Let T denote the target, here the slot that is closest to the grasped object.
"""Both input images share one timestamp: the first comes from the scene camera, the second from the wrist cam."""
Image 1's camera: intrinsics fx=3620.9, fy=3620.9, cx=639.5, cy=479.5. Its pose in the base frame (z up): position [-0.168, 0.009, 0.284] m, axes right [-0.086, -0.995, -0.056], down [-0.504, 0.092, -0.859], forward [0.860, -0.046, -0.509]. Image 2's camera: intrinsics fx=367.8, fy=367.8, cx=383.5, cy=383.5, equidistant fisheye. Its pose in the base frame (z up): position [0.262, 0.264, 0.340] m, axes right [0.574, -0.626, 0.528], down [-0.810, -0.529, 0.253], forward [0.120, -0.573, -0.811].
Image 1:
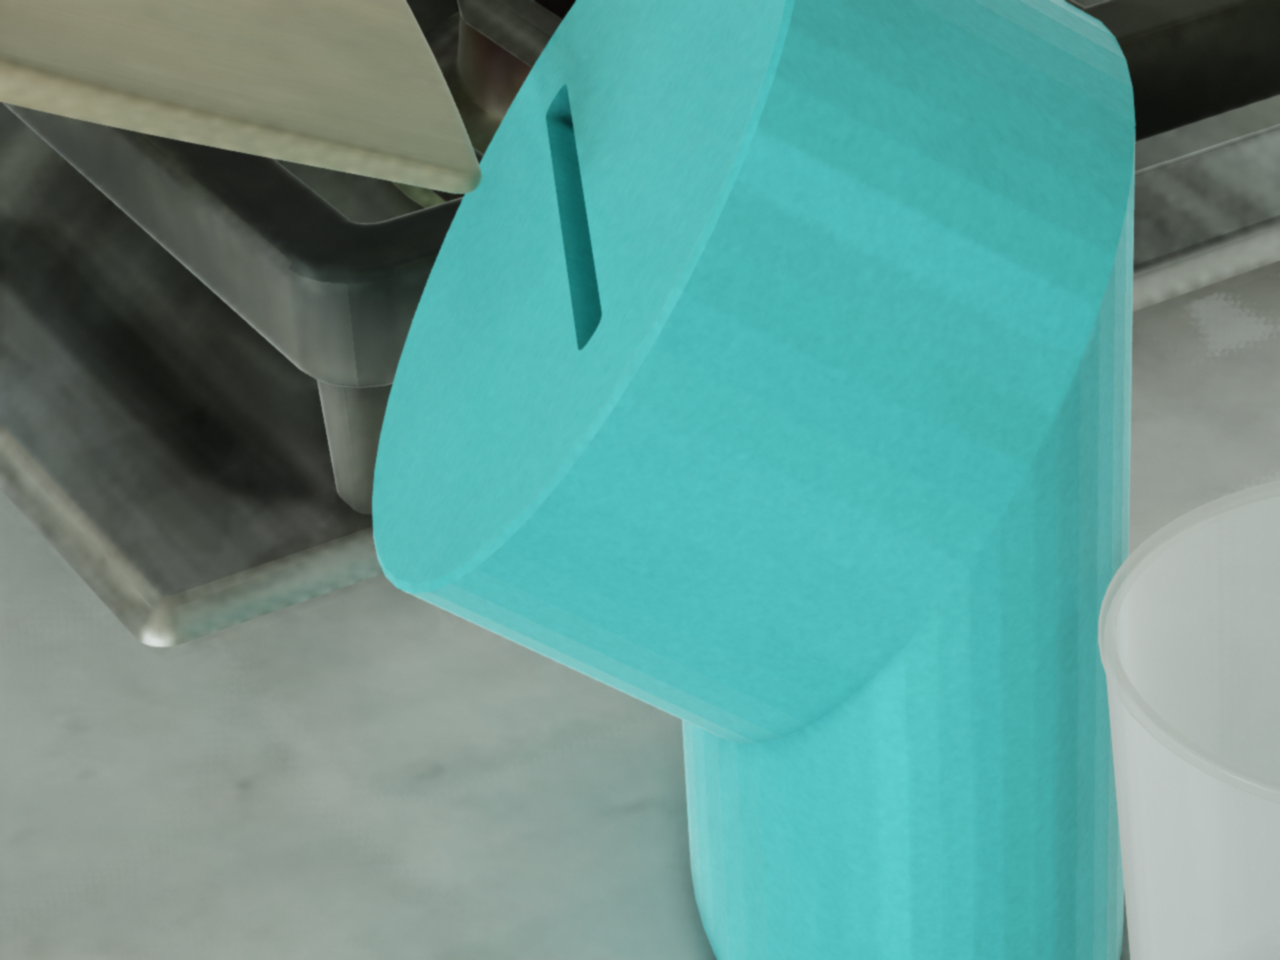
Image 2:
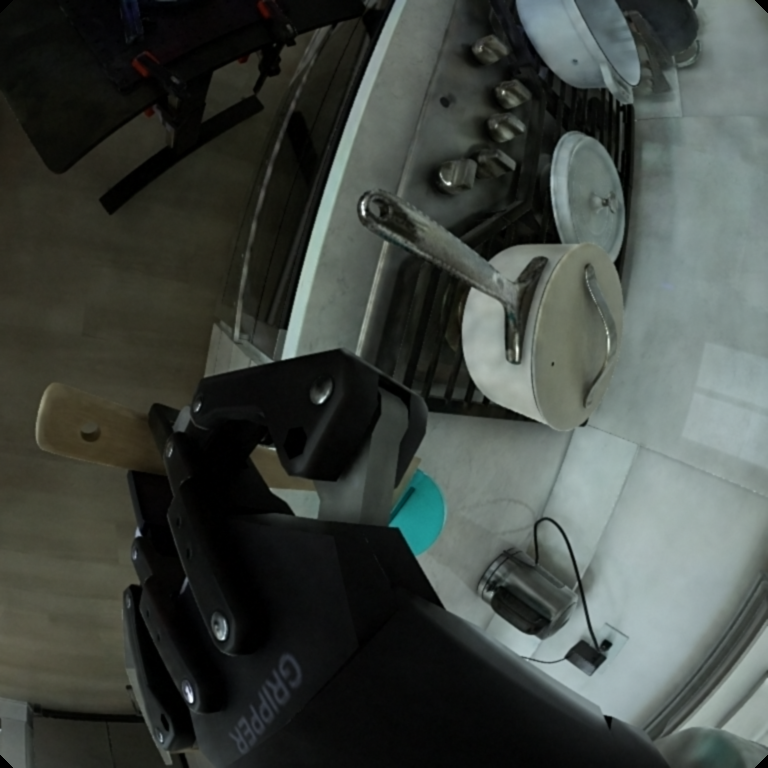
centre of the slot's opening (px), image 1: (572, 209)
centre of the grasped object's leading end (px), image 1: (444, 87)
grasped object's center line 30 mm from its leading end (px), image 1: (207, 35)
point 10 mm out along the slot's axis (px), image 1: (497, 171)
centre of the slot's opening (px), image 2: (394, 512)
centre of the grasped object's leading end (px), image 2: (406, 485)
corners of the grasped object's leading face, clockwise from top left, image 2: (419, 460), (421, 461), (393, 510), (391, 508)
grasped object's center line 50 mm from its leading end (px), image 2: (381, 483)
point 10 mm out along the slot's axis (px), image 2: (392, 513)
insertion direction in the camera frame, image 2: [0.22, 0.29, 0.93]
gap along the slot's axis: 12.9 mm
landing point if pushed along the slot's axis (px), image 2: (408, 485)
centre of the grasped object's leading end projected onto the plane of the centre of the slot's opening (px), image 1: (536, 134)
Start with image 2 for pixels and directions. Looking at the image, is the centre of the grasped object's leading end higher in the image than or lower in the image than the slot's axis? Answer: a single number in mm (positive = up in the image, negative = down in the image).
26.4
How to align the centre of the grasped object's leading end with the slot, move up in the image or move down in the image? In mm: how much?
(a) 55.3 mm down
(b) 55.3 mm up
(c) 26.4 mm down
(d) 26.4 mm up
c
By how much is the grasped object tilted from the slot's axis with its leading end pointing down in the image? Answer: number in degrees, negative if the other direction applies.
1
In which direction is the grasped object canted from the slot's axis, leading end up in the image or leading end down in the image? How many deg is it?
down, 1°
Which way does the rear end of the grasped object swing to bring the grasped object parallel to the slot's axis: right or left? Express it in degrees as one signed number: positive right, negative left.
15
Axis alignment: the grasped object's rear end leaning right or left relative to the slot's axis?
left
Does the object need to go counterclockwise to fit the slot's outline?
No
